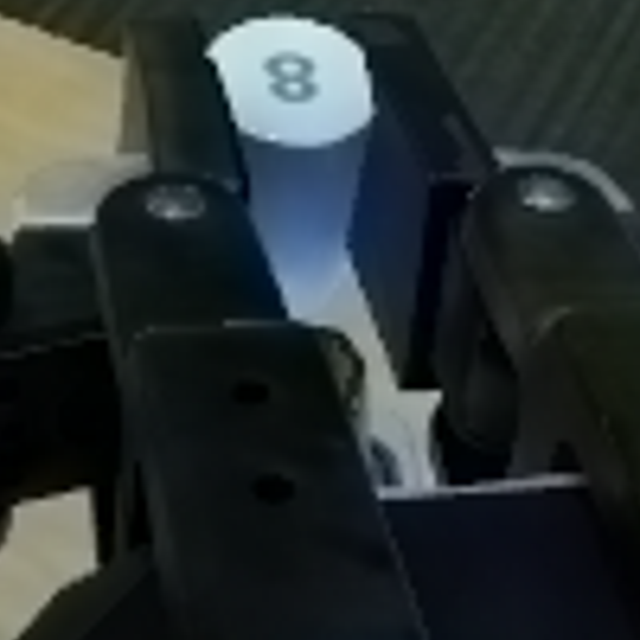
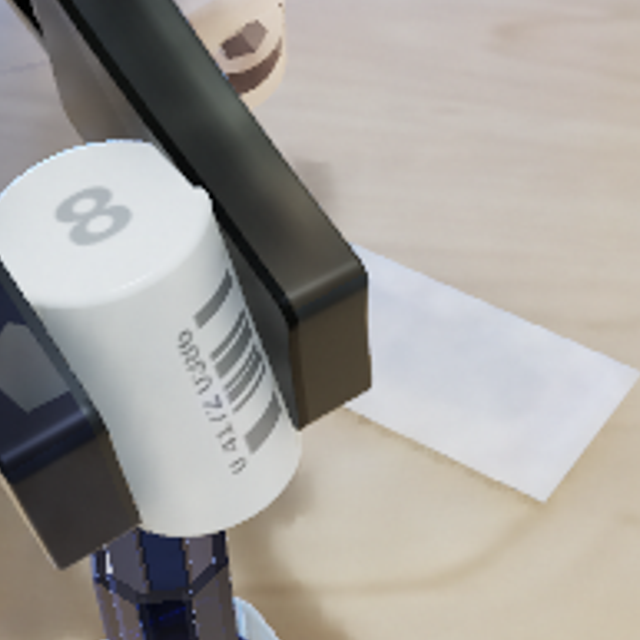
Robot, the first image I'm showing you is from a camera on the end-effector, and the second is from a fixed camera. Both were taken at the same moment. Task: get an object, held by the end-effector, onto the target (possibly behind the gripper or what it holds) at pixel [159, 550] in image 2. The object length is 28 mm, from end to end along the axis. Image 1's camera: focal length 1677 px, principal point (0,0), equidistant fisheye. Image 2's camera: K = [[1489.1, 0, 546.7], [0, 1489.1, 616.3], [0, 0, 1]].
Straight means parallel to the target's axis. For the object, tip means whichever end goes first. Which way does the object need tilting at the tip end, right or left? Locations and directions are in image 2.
Left

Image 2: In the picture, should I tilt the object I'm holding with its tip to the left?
Yes

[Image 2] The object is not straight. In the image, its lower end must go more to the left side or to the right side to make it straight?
left

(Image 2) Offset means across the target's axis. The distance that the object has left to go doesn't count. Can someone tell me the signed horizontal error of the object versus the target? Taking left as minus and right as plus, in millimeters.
+5.1 mm

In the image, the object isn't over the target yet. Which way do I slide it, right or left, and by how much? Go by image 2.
Left, 5.1 mm

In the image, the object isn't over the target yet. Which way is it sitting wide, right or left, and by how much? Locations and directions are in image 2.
Right, 5.1 mm

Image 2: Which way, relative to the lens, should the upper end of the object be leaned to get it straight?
Away from the lens

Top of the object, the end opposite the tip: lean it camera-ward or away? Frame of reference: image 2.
Away

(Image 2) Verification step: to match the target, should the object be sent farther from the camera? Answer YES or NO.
YES
